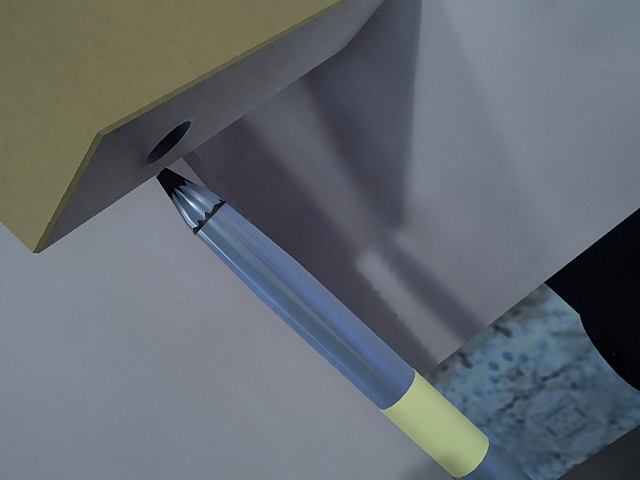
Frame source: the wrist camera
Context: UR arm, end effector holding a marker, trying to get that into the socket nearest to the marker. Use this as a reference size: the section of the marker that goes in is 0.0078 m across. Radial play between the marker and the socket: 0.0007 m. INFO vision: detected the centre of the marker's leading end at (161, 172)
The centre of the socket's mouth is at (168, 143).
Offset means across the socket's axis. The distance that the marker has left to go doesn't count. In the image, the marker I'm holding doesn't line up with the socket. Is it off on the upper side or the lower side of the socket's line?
lower

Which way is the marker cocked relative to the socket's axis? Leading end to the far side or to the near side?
near side

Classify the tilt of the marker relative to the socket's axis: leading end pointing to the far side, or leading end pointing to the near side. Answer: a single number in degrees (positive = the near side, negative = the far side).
+4
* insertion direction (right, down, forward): [-0.70, -0.71, -0.05]
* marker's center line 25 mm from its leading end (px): (279, 280)
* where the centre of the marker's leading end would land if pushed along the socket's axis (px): (151, 163)

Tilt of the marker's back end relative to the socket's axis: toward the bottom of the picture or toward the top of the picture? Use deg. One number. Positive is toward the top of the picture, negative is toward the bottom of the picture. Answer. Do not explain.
+2

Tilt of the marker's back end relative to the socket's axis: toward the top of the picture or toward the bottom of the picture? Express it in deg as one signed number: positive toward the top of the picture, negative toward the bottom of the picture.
+2

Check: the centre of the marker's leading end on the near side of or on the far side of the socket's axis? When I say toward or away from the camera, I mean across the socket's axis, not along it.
far side
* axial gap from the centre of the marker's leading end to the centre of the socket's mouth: 2.0 mm
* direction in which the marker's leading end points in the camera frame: [-0.72, -0.68, -0.12]
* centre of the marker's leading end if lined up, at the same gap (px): (177, 152)
